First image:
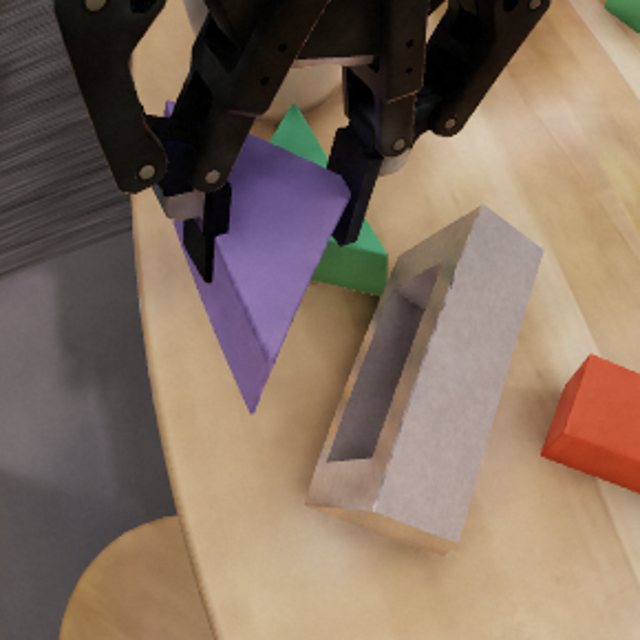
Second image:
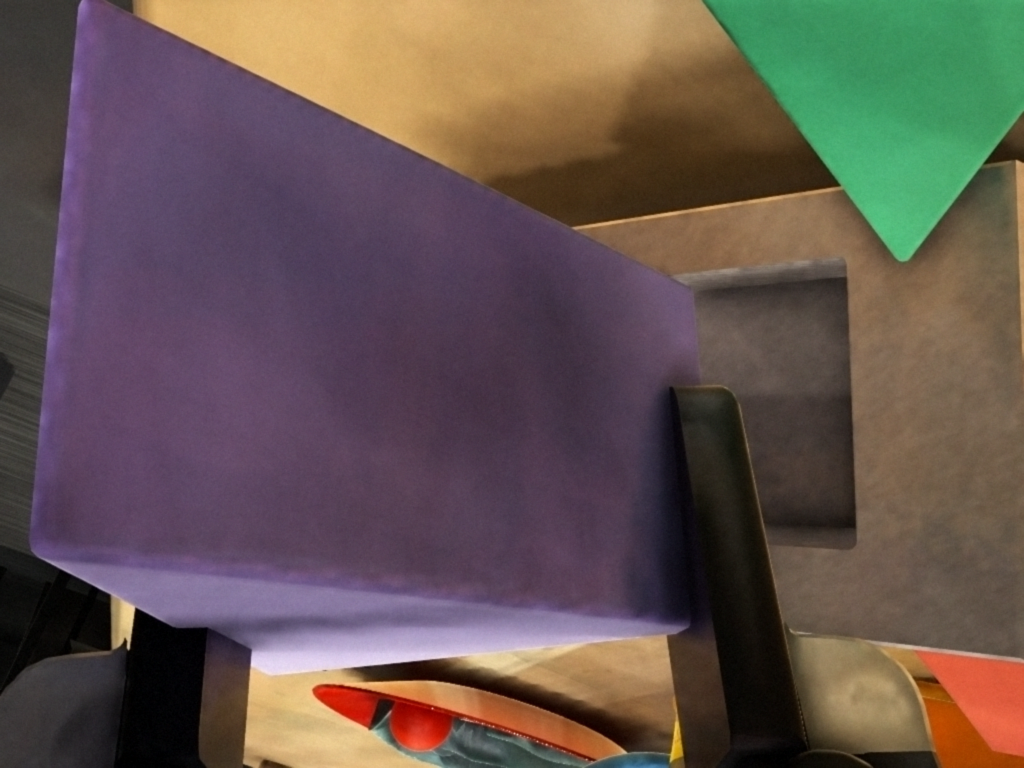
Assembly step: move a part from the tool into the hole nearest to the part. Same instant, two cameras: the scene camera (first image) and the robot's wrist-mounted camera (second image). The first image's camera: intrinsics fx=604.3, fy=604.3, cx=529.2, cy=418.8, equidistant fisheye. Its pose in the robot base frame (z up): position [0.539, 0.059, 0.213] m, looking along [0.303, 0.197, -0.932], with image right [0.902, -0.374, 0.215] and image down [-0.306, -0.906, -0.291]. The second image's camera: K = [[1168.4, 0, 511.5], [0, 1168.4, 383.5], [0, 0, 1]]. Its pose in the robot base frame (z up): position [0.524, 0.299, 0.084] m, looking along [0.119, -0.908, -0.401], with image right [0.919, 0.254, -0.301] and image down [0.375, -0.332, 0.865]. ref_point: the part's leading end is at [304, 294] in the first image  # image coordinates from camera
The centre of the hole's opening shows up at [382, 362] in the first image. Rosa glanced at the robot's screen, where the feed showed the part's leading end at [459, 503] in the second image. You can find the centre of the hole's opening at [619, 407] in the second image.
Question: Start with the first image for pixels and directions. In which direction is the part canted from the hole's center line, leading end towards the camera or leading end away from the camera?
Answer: Towards

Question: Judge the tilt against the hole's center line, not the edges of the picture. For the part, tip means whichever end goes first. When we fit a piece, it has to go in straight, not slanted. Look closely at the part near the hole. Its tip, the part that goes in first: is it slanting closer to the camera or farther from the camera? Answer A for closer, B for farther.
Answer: A

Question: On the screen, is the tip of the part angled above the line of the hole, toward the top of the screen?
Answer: Yes

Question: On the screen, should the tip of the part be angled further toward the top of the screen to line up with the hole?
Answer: No

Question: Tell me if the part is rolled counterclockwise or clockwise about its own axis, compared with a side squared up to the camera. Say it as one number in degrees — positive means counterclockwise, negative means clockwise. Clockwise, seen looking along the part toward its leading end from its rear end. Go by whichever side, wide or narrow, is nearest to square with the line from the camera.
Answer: 34

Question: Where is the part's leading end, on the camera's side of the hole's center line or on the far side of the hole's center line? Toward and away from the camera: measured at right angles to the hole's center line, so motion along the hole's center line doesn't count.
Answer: Camera's side

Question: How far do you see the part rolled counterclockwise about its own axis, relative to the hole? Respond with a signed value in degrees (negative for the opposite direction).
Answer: 11
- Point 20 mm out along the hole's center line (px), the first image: [335, 336]
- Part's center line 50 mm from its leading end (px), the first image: [168, 234]
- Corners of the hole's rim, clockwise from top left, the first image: [391, 289], [444, 260], [372, 458], [326, 462]
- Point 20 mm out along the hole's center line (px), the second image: [536, 410]
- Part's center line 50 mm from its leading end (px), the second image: [101, 437]
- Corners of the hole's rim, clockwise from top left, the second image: [440, 300], [847, 255], [856, 550], [446, 523]
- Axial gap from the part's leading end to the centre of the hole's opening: 39.0 mm
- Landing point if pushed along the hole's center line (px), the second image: [636, 483]
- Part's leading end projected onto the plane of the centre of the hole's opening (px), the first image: [400, 349]
